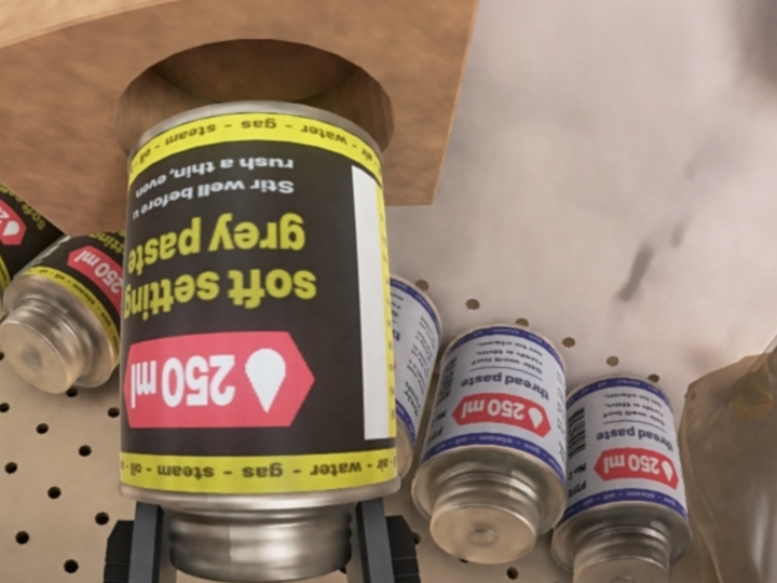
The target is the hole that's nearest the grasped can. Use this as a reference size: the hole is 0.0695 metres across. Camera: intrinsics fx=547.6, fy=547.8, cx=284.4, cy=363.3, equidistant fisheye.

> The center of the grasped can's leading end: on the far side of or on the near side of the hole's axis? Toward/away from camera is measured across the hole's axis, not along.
Far side
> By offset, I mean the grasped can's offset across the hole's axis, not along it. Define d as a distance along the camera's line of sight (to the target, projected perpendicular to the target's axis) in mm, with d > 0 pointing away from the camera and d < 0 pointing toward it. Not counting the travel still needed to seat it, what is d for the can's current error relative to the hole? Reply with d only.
9.0
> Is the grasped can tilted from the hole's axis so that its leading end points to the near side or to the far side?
Near side
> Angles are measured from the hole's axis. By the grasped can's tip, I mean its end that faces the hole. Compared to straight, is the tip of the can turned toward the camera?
Yes
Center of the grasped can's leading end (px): [255, 170]
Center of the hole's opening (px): [254, 134]
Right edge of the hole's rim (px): [392, 138]
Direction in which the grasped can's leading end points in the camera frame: [-0.02, -0.99, 0.12]
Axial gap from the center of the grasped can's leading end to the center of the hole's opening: 5.4 mm
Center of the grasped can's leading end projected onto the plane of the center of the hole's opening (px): [255, 153]
